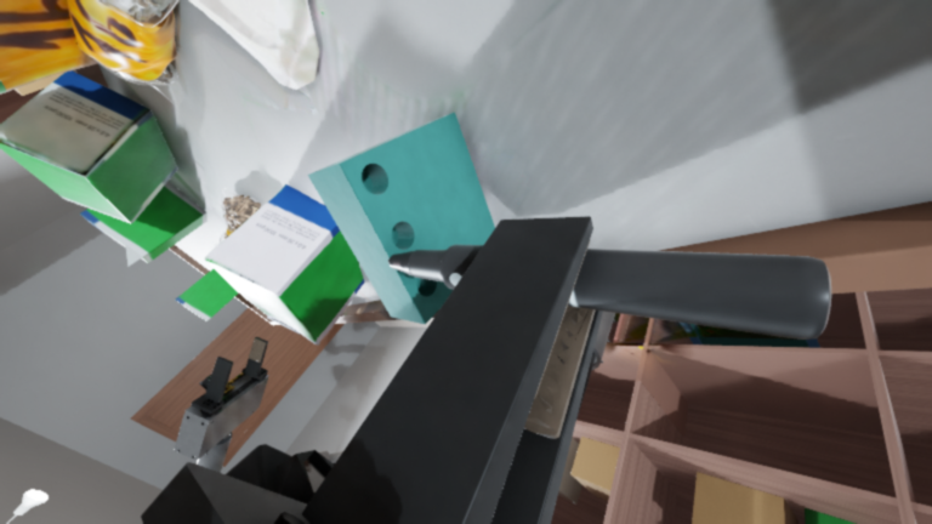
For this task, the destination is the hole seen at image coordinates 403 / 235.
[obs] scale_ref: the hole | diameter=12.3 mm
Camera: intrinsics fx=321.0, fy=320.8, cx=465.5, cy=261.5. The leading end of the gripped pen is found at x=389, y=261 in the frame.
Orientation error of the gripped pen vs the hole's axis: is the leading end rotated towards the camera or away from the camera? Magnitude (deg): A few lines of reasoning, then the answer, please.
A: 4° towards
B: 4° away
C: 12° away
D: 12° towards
If it were straight, the gripped pen would be seen about 35° from end-on
It's seen about 39° from end-on
Its back end leans 39 - 35 = 4° away from the camera, so its leading end points towards the camera
Answer: A

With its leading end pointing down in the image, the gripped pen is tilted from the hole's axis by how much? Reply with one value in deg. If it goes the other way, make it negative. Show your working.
Leading end at x=389, y=261
50 mm back along its center line: x=488, y=269
If it were straight, that would be at x=483, y=264
The difference has a component of 5.7 px down in the image
At about 3.12 px/mm, that's 5.7 / 3.12 = 1.8 mm
Its back end leans asin(1.8 / 50) = 2° that way, so its leading end points up in the image
Answer: -2

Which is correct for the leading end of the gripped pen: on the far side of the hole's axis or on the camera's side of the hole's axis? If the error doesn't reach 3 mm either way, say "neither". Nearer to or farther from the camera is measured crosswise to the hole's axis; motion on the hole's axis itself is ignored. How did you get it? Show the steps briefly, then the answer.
Leading end at x=389, y=261, hole at x=403, y=235
Gap along the axis ≈ 0.5 mm
Pushed straight in, it lands at x=388, y=261
Its miss has a component of 15.3 px towards the camera
Scale that way ≈ 1.92 px/mm
Offset = 15.3 / 1.92 = 8.0 mm
Answer: camera's side

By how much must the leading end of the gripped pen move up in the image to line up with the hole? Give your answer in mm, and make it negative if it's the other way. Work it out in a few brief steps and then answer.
Leading end at x=389, y=261, hole at x=403, y=235
Gap along the axis ≈ 0.5 mm
Pushed straight in, it lands at x=388, y=261
Its miss has a component of 25.4 px down in the image
Scale that way ≈ 2.34 px/mm
Offset = 25.4 / 2.34 = 10.9 mm
Answer: +10.9
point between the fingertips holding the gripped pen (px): x=553, y=258
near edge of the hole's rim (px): x=391, y=235
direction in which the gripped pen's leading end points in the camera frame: [-0.79, -0.06, 0.61]
